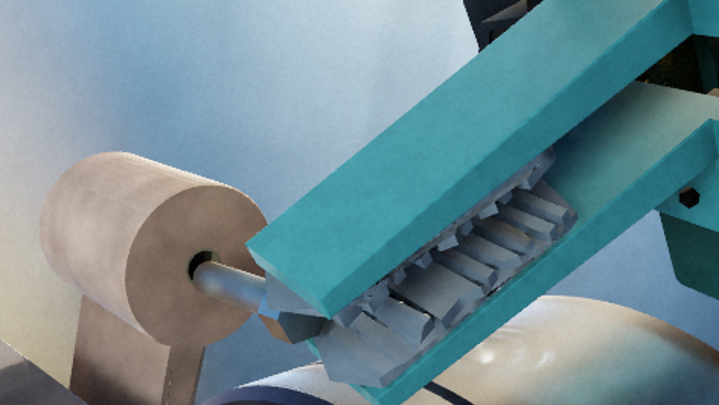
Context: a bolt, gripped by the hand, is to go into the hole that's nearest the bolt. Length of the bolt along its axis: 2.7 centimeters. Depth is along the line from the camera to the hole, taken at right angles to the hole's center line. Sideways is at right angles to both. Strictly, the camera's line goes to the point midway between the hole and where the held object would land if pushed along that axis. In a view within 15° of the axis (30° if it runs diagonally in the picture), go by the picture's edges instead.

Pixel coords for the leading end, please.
(206, 277)
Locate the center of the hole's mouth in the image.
(203, 267)
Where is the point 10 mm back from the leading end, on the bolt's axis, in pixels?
(240, 288)
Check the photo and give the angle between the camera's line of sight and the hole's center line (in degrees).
34°
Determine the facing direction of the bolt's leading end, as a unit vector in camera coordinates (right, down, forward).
[-0.70, -0.17, 0.69]
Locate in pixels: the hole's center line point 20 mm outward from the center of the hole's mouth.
(264, 296)
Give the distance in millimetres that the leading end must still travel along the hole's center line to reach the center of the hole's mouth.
5.8 mm
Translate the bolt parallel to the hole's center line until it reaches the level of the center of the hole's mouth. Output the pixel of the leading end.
(190, 269)
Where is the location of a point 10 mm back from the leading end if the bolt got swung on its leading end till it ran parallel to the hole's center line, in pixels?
(237, 292)
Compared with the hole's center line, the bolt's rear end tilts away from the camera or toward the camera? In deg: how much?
Away, 2°
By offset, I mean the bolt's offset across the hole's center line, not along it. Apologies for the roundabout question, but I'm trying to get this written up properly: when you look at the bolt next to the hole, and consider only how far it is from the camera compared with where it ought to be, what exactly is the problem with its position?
It's too close to the camera
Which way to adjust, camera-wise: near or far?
Far.
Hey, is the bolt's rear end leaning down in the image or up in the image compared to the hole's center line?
Up
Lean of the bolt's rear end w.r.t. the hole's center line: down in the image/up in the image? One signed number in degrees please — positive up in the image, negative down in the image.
+4
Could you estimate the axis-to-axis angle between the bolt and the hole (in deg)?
5°
